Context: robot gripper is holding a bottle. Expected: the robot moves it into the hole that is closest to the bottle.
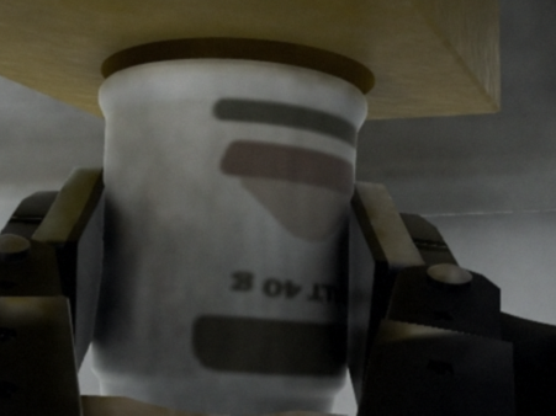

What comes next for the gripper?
Move the bottle 2.2 mm further from the camera. Then slide it straight in.
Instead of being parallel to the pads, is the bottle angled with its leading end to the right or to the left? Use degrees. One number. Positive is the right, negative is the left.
0
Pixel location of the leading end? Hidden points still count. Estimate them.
(232, 96)
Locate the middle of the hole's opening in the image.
(236, 80)
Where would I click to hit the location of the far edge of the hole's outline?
(234, 112)
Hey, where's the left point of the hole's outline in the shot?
(101, 74)
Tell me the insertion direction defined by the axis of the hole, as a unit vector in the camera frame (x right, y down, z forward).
[0.06, -0.97, 0.22]
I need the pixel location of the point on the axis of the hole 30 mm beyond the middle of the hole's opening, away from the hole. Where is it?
(227, 261)
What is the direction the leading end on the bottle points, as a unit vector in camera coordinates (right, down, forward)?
[0.06, -0.97, 0.23]
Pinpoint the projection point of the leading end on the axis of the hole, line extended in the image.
(235, 100)
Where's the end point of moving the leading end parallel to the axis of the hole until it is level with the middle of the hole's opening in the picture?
(233, 76)
